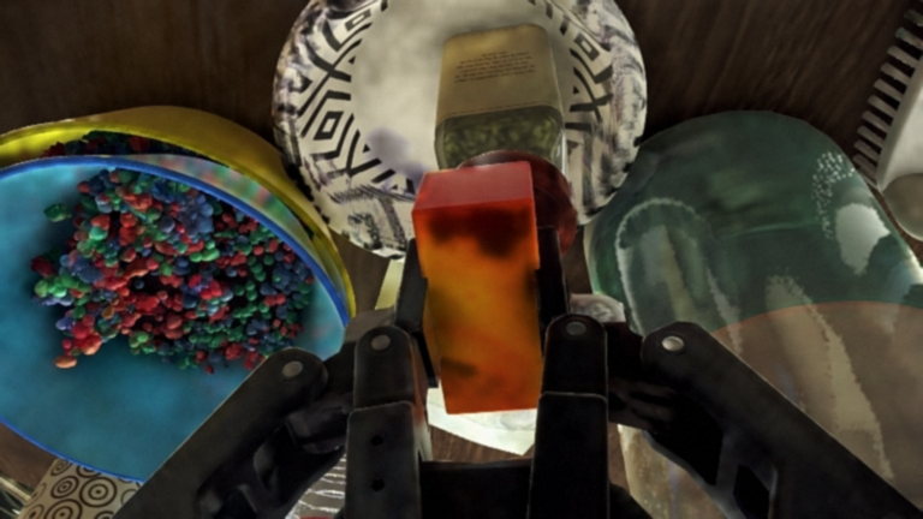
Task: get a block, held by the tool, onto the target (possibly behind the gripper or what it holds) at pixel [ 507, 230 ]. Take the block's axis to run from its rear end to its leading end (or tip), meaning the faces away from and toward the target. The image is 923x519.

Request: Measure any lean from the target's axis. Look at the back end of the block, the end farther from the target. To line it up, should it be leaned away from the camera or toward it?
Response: Away
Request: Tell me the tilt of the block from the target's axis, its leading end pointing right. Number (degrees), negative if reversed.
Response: 1
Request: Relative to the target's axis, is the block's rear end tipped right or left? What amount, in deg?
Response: 1° left
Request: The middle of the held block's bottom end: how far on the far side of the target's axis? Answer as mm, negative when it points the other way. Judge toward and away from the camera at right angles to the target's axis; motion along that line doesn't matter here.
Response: -6.8
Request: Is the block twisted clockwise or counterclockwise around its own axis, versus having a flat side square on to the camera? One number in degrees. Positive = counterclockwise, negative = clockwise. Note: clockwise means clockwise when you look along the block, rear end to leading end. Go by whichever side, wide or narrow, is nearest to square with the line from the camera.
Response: 9
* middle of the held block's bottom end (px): (488, 264)
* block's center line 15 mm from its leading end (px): (487, 289)
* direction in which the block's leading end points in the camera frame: [0.06, -0.44, 0.90]
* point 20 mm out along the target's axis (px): (509, 273)
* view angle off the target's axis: 40°
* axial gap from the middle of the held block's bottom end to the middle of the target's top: 23.4 mm
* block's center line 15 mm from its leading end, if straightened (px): (488, 302)
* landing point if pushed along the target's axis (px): (488, 213)
